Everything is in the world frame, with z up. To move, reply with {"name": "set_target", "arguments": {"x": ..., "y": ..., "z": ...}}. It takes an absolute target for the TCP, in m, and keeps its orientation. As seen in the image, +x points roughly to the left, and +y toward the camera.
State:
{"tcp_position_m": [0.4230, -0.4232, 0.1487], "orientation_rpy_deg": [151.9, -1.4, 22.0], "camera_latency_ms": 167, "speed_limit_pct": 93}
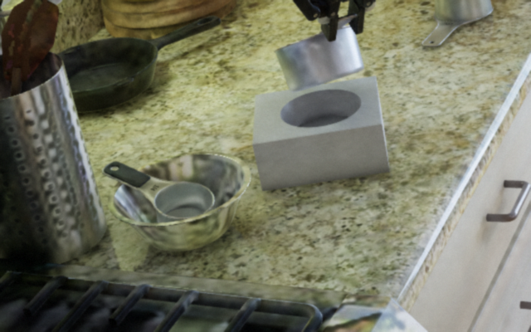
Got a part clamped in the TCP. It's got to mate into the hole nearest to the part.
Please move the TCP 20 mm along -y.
{"name": "set_target", "arguments": {"x": 0.4230, "y": -0.4432, "z": 0.1487}}
